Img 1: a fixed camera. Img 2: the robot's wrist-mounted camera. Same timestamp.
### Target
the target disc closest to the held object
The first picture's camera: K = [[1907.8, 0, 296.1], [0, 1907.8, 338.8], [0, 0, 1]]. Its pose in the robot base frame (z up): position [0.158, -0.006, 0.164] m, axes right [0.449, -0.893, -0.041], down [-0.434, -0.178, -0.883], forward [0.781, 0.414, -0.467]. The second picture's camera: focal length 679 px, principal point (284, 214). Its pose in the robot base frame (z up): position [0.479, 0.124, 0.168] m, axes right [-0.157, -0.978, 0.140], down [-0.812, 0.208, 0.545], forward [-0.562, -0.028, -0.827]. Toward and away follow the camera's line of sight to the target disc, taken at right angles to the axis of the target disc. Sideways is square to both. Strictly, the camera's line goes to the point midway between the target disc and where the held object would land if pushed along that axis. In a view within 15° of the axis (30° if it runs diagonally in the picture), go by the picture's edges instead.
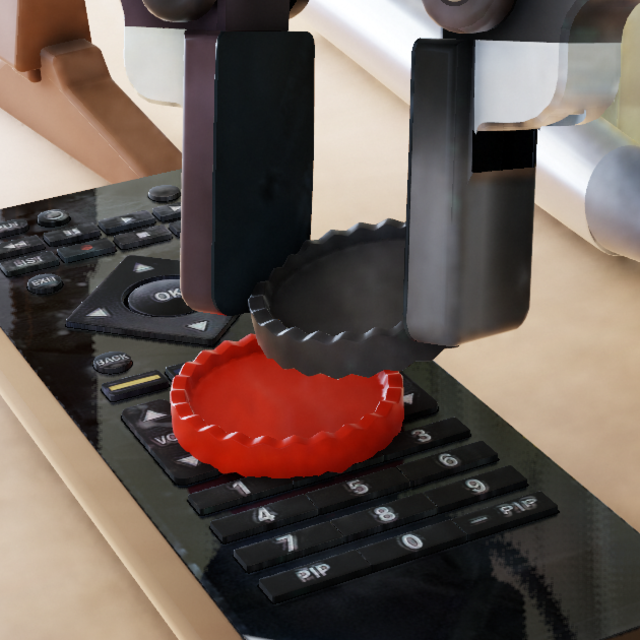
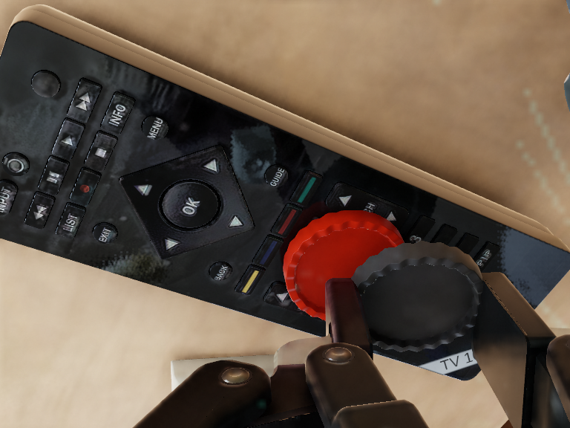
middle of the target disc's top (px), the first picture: (286, 382)
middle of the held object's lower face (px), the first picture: (376, 315)
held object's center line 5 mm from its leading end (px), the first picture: (369, 283)
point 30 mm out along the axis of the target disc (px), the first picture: (276, 187)
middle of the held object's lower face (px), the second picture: (412, 289)
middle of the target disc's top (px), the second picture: (348, 274)
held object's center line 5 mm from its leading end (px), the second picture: (416, 304)
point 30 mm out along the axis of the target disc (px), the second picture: (378, 358)
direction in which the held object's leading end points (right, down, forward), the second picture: [-0.02, -0.65, 0.76]
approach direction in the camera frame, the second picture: [-0.14, -0.54, 0.83]
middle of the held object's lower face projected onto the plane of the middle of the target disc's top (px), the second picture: (398, 258)
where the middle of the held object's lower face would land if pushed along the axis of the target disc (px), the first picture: (377, 395)
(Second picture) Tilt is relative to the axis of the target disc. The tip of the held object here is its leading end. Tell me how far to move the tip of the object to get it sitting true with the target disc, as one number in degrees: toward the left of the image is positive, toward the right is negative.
9°
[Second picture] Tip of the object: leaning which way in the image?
Right
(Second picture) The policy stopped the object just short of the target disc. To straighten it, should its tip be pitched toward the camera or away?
Its tip should be pitched away from the camera.
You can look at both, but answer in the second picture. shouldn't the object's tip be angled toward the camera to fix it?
no
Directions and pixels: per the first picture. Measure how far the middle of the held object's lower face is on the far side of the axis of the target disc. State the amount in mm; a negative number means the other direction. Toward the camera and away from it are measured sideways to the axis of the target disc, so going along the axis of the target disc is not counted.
-4.5
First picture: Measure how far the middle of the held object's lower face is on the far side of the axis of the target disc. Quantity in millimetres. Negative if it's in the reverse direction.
-4.5
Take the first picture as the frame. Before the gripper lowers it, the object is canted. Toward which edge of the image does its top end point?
Left
